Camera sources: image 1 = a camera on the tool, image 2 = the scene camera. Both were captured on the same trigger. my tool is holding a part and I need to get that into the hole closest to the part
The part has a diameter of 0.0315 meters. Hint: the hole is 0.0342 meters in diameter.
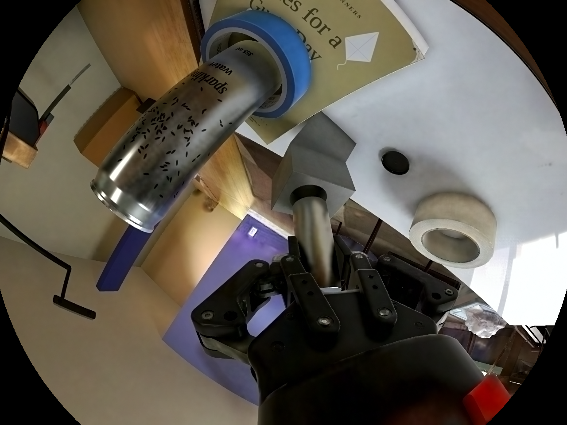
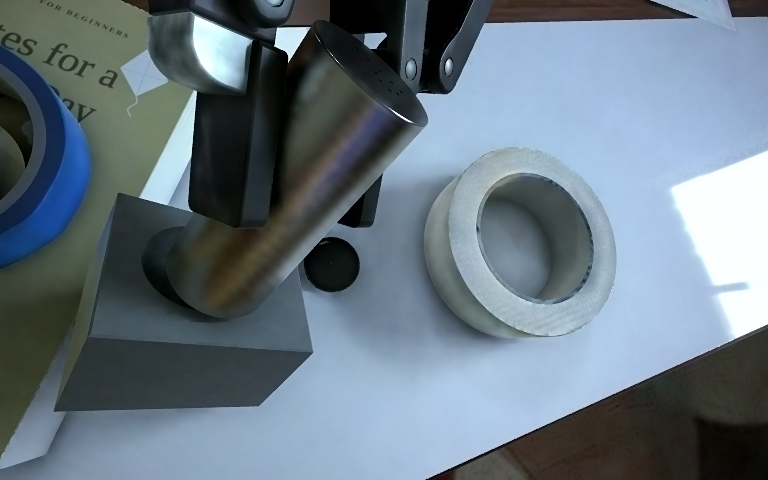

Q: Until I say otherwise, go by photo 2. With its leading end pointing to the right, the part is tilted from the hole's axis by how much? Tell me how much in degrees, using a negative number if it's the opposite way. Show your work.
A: Leading end at [220, 273]
50 mm back along its center line: [307, 161]
If it were straight, that would be at [299, 154]
The difference has a component of 9.9 px to the right
At about 4.14 px/mm, that's 9.9 / 4.14 = 2.4 mm
Its back end leans asin(2.4 / 50) = 3° that way, so its leading end points to the left
Answer: -3
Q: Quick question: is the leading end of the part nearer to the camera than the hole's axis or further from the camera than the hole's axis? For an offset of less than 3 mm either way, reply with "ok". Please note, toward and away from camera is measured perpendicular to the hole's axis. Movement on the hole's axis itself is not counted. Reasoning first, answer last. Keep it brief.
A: Photo 2: leading end at [220, 273], hole at [201, 266]
Photo 1: leading end at [309, 207], hole at [308, 198]
Let g be the gap along the axis, d the offset away from photo 2's camera, and s the offset to the right in photo 2
s ≈ 6.0 mm
In photo 2 it looks 0.5 mm out along the axis: 0.69 g + 0.73 d - 0.02 s = 0.5
In photo 1 it looks 8.5 mm out along the axis: 0.75 g - 0.37 d + 0.55 s = 8.5
Solving: g = 5.0 mm, d = -3.9 mm
Answer: nearer
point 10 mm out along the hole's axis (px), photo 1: [309, 206]
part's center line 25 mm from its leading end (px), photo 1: [313, 231]
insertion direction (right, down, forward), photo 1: [-0.02, -0.78, 0.62]
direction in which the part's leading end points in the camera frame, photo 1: [-0.04, -0.81, 0.58]
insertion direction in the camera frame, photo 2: [-0.60, 0.64, 0.48]
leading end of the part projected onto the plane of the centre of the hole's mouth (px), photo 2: [214, 283]
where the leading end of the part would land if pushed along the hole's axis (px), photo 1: [309, 203]
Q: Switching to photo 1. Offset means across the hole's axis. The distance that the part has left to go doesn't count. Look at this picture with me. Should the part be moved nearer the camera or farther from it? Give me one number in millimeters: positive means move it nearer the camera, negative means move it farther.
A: +7.2 mm
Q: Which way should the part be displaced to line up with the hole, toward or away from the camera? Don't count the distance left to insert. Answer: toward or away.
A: toward
